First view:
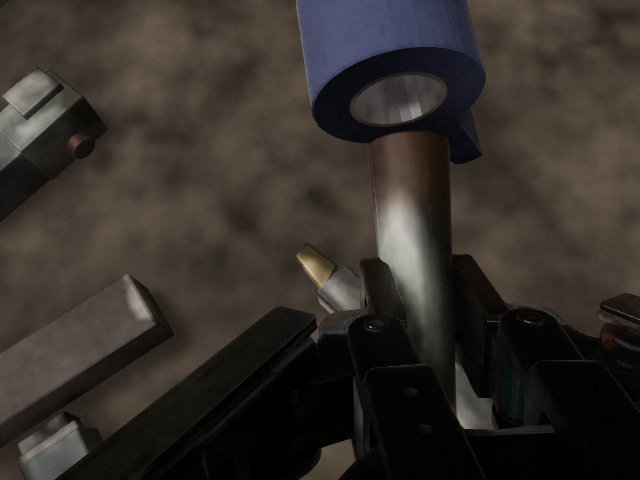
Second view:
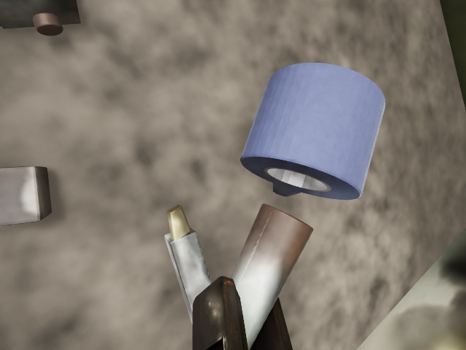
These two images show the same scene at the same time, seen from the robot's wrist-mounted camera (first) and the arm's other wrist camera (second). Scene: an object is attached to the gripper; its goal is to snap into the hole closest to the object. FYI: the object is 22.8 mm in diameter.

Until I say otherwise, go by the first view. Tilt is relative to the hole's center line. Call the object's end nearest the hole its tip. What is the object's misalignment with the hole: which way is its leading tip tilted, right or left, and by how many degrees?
Right, 7 degrees

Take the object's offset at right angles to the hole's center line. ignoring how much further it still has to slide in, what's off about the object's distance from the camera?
it's too close

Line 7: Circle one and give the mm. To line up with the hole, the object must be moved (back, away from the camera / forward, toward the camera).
Back, away from the camera, 2 mm

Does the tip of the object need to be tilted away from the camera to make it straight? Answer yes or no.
yes
